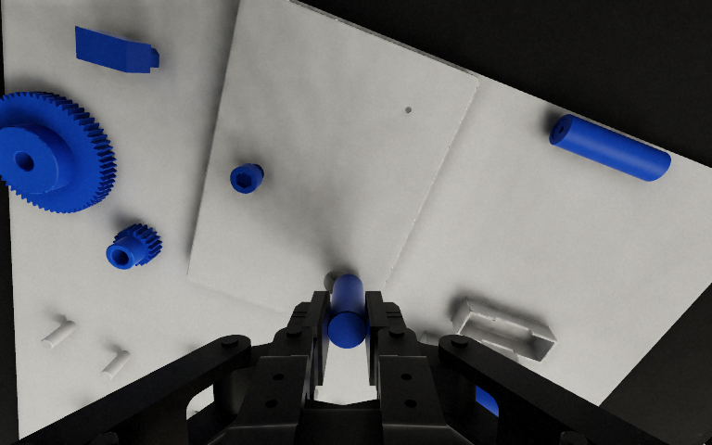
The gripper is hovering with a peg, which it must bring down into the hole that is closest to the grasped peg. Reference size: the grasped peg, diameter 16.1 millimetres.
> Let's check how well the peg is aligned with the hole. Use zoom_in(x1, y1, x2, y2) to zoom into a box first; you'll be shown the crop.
zoom_in(270, 230, 450, 410)
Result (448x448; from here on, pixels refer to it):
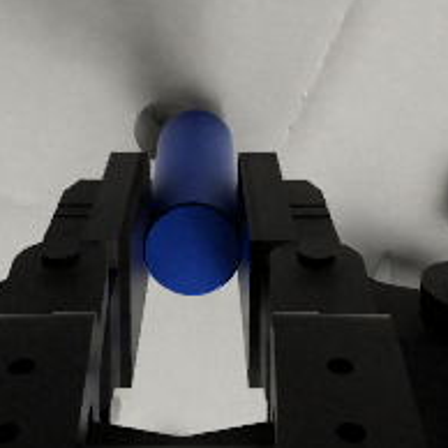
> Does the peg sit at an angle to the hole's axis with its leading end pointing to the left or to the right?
Left
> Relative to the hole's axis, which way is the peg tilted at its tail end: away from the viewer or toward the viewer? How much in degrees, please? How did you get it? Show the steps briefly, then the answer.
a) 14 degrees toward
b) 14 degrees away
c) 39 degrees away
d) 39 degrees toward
Leading end at (195, 144)
30 mm back along its center line: (194, 201)
If it were straight, that would be at (181, 235)
The difference has a component of 32.0 px toward the viewer
At about 4.47 px/mm, that's 32.0 / 4.47 = 7.2 mm
Its tail end leans asin(7.2 / 30) = 14° that way, so its leading end points away from the viewer
So: a
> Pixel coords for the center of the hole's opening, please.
(171, 133)
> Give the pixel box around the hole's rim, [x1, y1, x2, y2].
[133, 100, 209, 165]
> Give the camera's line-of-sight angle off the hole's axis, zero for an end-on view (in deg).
33 degrees
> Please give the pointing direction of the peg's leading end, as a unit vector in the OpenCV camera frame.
[-0.01, -0.16, 0.99]
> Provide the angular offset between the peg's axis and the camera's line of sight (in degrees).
20 degrees
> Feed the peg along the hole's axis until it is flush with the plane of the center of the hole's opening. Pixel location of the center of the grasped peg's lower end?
(197, 135)
